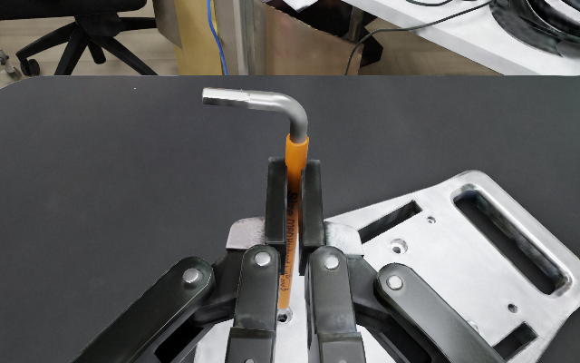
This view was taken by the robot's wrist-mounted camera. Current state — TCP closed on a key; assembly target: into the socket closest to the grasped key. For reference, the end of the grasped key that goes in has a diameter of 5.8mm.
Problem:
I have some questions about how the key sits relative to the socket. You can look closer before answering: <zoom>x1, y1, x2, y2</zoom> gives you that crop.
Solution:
<zoom>240, 260, 340, 360</zoom>
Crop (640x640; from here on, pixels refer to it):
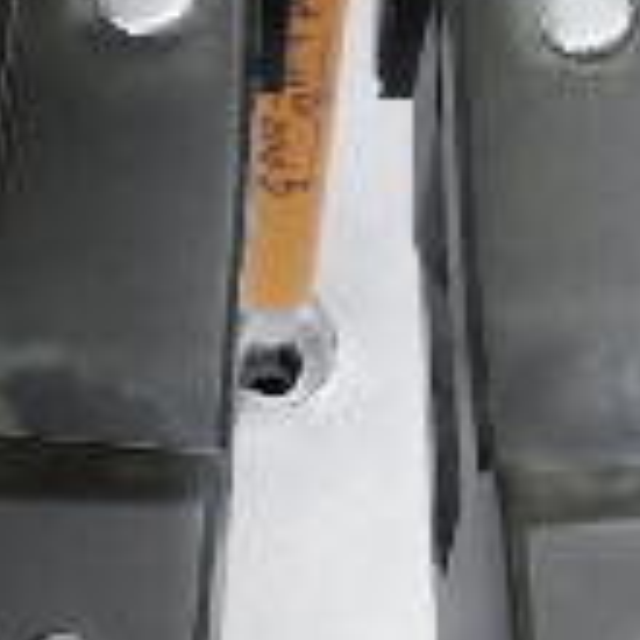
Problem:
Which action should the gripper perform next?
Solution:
Tilt the key's back end 5° to the near side, pivoting on its bottom. Move the key 5.0 mm to the far side. Then push it straight in.
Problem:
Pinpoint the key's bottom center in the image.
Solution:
x=270, y=324
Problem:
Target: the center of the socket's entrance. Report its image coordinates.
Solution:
x=273, y=345
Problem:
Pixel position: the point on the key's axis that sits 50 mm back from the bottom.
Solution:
x=292, y=61
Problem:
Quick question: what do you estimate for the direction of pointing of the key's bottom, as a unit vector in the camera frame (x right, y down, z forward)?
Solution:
[-0.05, 0.66, 0.75]
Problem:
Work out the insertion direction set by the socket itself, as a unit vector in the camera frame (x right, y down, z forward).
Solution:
[-0.04, 0.59, 0.80]
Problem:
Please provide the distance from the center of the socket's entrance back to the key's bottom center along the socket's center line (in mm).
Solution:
21.0 mm
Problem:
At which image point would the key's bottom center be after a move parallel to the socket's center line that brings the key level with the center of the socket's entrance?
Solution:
x=264, y=393
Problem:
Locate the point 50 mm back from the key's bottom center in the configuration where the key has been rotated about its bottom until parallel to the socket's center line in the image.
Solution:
x=285, y=112
